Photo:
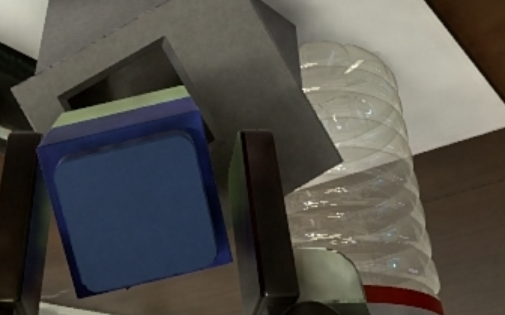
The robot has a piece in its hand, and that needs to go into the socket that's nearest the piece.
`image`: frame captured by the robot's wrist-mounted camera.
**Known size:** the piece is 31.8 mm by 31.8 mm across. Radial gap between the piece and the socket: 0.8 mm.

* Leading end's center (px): (136,158)
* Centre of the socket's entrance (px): (142,119)
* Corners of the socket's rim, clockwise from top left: (56,96), (165,35), (226,142), (119,205)
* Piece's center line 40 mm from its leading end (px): (137,209)
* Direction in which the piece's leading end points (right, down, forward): [-0.05, -0.17, 0.98]
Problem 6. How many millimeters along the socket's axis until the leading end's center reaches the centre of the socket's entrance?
Unclear when looking along the axis: roughly 0 to 17 mm. A side view would settle it.
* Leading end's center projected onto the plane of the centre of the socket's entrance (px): (136,156)
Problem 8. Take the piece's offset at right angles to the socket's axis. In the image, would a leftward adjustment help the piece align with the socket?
No
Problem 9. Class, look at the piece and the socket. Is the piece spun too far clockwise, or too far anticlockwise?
clockwise
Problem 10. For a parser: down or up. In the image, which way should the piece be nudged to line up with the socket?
up
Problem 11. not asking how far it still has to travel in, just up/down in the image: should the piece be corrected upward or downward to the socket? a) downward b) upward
b
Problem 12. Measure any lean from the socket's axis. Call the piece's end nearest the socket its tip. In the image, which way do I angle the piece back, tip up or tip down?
Tip down
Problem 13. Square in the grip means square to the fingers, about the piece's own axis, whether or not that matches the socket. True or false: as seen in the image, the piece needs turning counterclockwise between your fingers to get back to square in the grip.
False
